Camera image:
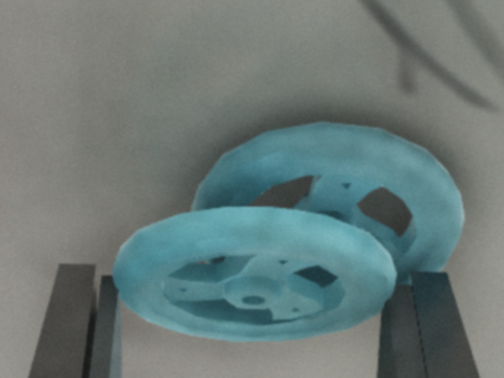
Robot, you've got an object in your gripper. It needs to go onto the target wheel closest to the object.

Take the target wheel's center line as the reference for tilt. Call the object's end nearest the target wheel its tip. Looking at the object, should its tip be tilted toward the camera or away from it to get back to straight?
away
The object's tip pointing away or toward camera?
toward
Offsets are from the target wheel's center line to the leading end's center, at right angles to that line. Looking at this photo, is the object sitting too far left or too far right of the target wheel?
It's sitting too far left.
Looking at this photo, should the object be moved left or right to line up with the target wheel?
It should be moved right.
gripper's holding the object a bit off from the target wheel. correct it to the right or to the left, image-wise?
to the right
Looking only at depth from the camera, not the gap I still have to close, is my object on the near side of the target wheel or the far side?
It's on the near side.
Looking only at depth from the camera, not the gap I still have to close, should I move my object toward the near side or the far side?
Toward the far side.
